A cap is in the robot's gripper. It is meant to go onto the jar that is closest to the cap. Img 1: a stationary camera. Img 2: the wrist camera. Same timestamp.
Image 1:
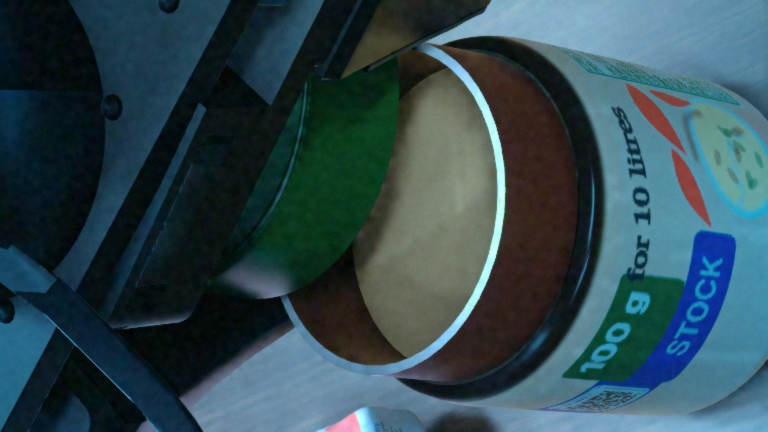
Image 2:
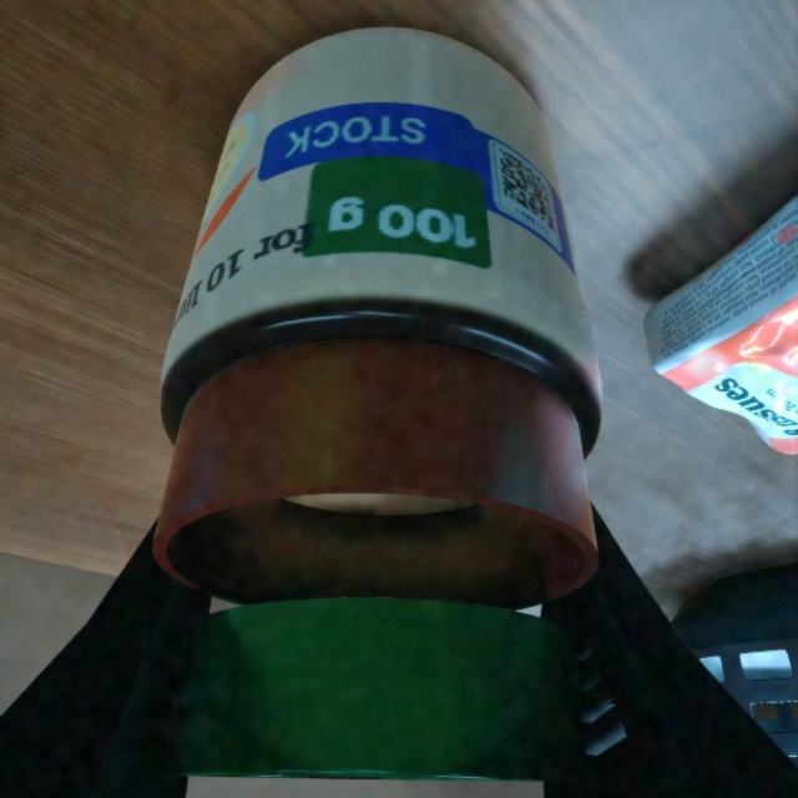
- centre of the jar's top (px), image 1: (381, 206)
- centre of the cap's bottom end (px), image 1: (270, 113)
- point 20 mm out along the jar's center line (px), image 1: (297, 194)
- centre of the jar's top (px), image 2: (377, 574)
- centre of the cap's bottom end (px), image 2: (380, 644)
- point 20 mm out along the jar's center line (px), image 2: (371, 739)
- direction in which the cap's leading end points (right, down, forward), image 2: [0.01, -0.85, 0.52]
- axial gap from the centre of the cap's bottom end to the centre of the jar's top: 3 mm
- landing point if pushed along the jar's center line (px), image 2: (380, 625)
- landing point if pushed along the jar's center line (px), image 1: (283, 115)
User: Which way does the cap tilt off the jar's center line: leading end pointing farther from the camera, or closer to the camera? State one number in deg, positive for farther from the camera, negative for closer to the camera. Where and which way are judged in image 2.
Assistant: 0
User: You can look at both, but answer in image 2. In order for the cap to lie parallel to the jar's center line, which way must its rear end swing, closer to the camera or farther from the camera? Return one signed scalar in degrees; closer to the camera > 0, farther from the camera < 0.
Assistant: 0
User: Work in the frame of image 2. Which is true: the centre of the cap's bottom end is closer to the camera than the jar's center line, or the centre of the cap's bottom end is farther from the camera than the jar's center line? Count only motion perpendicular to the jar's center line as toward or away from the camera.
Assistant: farther
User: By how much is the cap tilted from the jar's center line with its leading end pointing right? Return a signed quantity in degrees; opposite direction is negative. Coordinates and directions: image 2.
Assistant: 0
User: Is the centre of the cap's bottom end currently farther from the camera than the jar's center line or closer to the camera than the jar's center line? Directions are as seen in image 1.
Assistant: farther
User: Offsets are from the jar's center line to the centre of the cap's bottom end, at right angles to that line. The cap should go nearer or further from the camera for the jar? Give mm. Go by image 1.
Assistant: Nearer, 29 mm.
